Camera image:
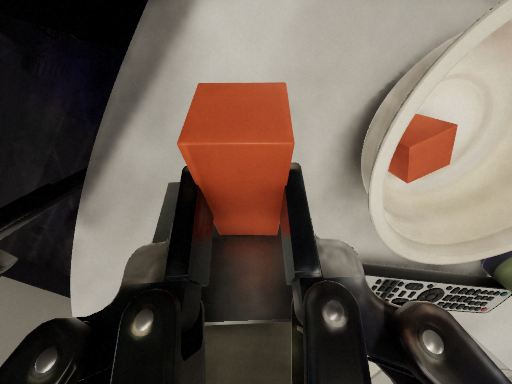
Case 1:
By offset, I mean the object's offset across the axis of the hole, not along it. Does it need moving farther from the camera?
Yes.
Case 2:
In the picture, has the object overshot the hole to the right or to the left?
It has overshot to the right.
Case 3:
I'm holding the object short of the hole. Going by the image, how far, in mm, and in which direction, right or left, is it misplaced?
12.5 mm, right
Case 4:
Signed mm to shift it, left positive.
12.5 mm
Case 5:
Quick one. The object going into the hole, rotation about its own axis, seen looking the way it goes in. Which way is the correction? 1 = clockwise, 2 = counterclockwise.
2
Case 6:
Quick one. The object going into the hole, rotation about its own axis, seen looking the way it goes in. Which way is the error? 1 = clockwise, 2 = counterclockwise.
1
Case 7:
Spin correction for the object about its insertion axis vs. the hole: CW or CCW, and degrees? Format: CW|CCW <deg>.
CCW 3
